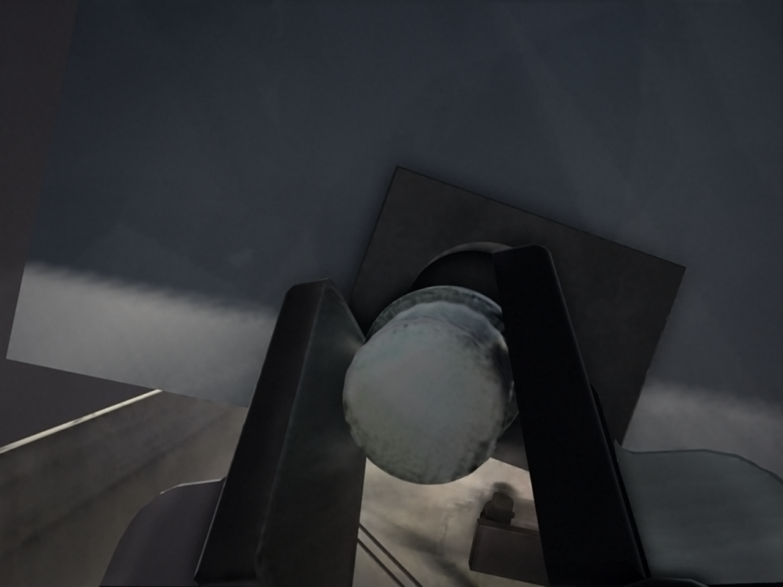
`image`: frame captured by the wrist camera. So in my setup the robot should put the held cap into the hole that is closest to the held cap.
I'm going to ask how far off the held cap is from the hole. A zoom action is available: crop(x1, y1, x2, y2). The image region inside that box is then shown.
crop(160, 110, 600, 550)
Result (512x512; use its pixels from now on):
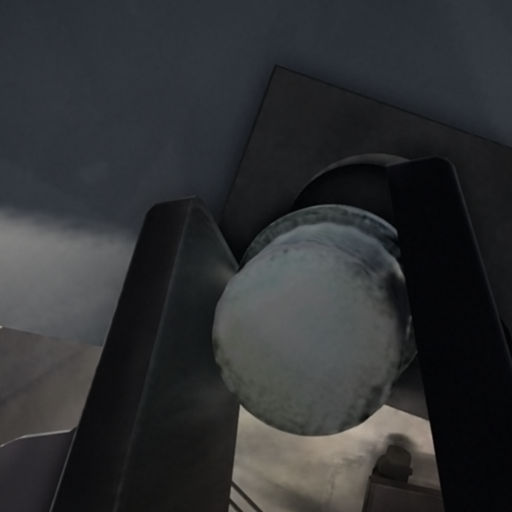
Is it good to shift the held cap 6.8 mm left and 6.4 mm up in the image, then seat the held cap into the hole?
No. That move goes the wrong way. Tilt the held cap's tail end 12° right and 4° up in the image, pivoting on its leading end. Move the held cap 6.8 mm right and 6.4 mm up in the image. Then guide it straight in.
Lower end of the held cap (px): (332, 293)
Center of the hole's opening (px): (375, 246)
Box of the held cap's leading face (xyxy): [246, 204, 425, 382]
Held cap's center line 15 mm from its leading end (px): (317, 319)
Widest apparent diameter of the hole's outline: 188 px
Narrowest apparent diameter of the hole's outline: 186 px
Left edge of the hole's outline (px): (281, 246)
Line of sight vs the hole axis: 9°
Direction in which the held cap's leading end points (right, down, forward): [0.23, -0.06, 0.97]
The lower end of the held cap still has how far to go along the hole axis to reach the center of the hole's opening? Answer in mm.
Hard to tell when looking along the axis: probably 2 to 13 mm. A look from the side would help.
